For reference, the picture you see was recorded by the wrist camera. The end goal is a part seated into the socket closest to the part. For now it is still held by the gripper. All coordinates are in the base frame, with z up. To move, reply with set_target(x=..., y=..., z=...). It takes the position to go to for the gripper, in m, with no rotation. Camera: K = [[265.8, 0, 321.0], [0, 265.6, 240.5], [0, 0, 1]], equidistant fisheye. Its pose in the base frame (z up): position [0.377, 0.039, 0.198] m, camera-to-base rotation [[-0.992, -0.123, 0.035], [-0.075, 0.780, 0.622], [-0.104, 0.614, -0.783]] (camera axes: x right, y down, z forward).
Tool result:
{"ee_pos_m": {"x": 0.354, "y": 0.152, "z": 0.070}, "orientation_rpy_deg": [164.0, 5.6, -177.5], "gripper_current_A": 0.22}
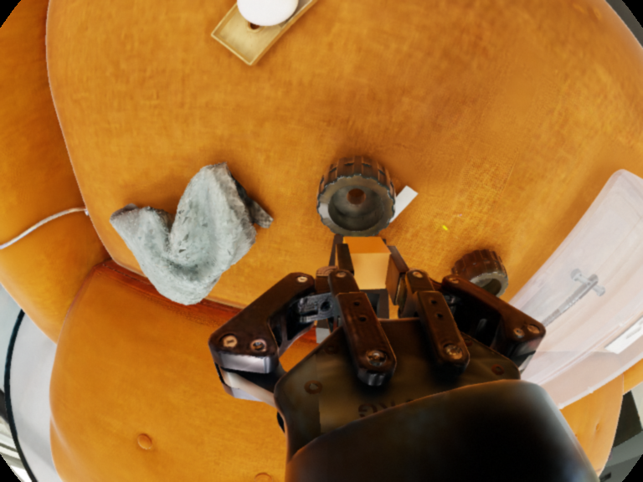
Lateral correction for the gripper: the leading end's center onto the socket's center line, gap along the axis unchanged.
set_target(x=0.354, y=0.152, z=0.076)
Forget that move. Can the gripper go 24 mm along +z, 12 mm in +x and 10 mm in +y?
set_target(x=0.366, y=0.162, z=0.094)
